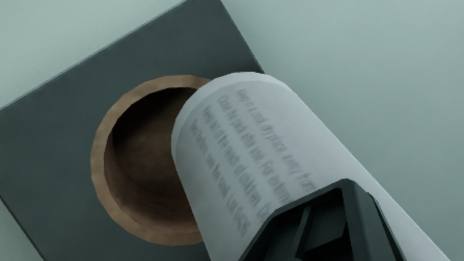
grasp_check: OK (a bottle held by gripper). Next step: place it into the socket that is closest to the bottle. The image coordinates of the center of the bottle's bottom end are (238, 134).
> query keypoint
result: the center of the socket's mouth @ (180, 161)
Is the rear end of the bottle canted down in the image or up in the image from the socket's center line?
Down
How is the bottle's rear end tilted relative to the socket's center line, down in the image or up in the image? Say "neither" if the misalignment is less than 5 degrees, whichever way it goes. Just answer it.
Down
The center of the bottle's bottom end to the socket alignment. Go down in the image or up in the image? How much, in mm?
Down, 6 mm
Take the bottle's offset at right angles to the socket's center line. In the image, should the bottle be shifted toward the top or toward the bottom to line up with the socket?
Toward the bottom
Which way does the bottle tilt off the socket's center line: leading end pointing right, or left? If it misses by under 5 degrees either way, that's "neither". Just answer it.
Left
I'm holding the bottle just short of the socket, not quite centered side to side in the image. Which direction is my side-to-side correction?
Leftward.
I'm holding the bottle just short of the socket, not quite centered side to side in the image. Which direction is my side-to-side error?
Rightward.
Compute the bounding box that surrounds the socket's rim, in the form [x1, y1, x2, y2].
[103, 87, 254, 234]
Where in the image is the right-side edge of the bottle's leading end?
(302, 128)
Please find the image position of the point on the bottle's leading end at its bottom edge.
(236, 195)
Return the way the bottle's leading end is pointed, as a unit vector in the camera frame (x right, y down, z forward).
[-0.34, -0.29, 0.90]
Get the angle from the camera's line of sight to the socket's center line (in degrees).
11 degrees
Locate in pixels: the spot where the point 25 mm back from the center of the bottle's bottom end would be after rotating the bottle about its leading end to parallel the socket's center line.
(255, 157)
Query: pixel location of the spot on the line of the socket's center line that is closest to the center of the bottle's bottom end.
(181, 166)
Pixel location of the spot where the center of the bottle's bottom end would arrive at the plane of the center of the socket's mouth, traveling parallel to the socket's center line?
(236, 130)
